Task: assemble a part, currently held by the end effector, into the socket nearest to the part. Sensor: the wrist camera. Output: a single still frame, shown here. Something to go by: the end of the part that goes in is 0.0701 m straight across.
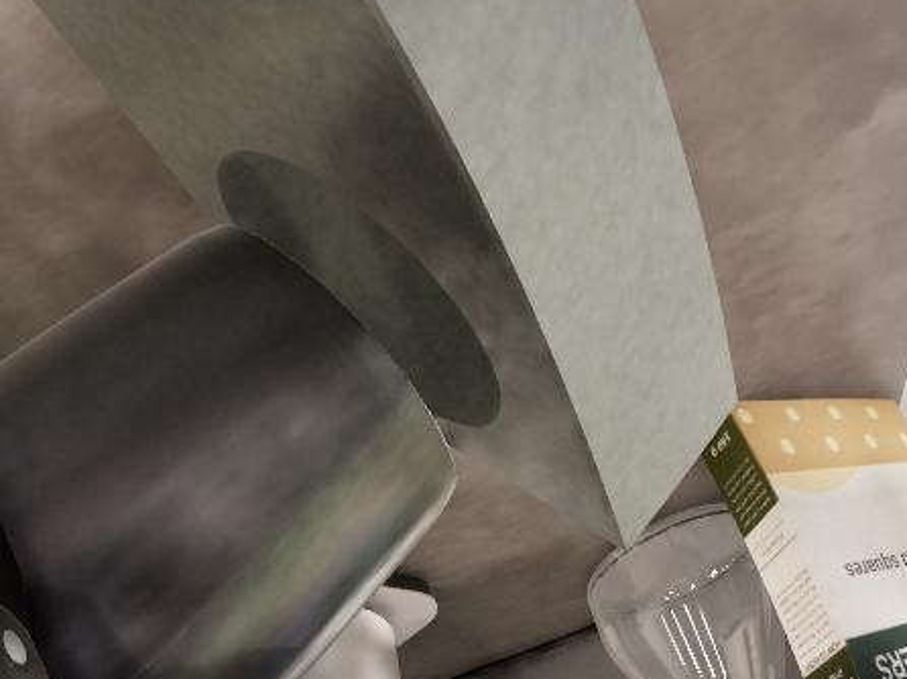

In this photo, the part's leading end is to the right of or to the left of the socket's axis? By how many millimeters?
Right, 5.5 mm
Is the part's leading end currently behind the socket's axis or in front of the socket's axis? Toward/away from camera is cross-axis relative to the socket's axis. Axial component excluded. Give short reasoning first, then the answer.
Leading end at (332, 360), socket at (352, 295)
Gap along the axis ≈ 18.0 mm
Pushed straight in, it lands at (401, 288)
Its miss has a component of 38.5 px toward the viewer
Scale that way ≈ 1.73 px/mm
Offset = 38.5 / 1.73 = 22.3 mm
Answer: In front
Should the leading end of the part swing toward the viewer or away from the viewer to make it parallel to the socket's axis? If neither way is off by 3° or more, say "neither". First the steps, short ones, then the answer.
If it were straight, the part would be seen about 76° from end-on
It's seen about 77° from end-on
Its tail end leans 77 - 76 = 1° away from the viewer, so its leading end points toward the viewer
Answer: neither
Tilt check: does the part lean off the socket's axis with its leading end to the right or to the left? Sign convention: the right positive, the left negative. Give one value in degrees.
4
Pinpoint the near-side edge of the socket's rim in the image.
(399, 241)
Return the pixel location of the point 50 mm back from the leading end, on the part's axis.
(108, 561)
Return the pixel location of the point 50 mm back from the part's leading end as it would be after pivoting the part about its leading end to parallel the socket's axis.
(123, 577)
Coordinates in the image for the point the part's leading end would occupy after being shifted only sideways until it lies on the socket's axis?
(291, 358)
